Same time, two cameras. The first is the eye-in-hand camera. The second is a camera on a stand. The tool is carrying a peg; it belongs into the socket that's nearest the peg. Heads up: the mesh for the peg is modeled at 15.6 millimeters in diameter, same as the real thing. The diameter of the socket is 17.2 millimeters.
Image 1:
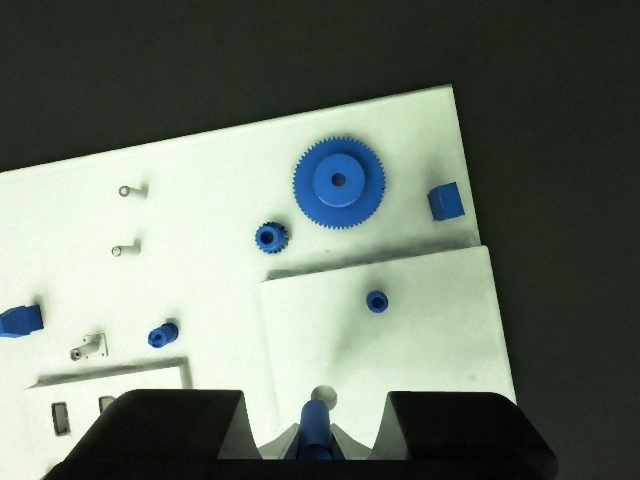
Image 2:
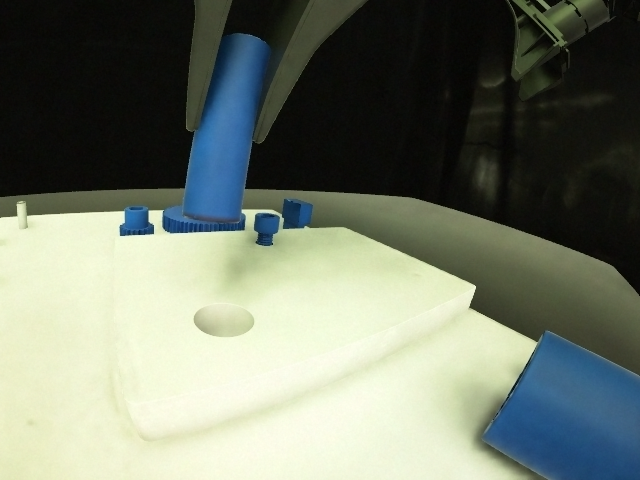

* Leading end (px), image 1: (315, 414)
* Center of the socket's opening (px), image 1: (324, 398)
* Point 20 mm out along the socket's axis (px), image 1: (322, 416)
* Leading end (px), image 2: (210, 219)
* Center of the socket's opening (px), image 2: (224, 318)
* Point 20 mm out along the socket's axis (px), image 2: (226, 252)
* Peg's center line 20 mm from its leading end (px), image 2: (222, 143)
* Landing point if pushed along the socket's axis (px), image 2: (208, 309)
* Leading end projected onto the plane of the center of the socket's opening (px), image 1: (318, 389)

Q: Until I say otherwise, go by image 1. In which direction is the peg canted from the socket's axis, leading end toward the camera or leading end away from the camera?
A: Away

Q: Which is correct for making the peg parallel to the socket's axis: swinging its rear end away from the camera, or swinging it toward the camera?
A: Away

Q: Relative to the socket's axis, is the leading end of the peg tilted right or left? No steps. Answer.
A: Left

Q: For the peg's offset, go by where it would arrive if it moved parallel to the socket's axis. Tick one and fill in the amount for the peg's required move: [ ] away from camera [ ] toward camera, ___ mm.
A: Away from camera, 4.9 mm
